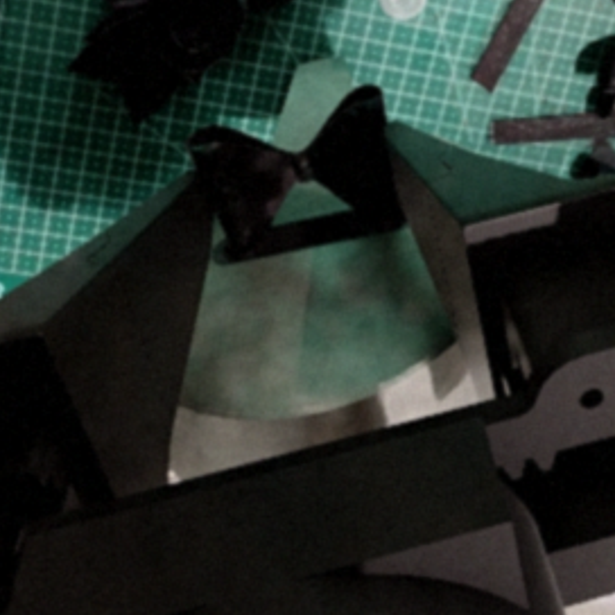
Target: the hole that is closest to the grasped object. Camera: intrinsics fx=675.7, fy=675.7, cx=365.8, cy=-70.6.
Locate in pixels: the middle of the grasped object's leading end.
[315, 226]
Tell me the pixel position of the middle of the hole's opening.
[316, 231]
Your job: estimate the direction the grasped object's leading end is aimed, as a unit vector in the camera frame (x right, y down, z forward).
[0.20, 0.93, 0.30]
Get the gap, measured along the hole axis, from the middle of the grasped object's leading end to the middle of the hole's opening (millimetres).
1.5 mm
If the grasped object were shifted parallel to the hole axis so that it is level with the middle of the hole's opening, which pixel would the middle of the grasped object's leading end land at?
[316, 232]
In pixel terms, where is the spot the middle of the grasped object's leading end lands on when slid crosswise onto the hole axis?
[315, 226]
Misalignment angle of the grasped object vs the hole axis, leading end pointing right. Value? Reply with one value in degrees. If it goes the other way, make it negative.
1
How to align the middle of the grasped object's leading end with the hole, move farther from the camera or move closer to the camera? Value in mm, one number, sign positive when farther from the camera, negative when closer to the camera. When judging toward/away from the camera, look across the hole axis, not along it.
0.1
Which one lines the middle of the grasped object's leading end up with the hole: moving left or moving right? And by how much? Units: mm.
0.0 mm
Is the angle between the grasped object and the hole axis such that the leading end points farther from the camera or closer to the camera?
Farther
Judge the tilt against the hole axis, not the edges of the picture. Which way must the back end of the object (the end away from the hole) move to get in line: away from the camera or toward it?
Away from the camera
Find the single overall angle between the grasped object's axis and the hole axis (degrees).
4°
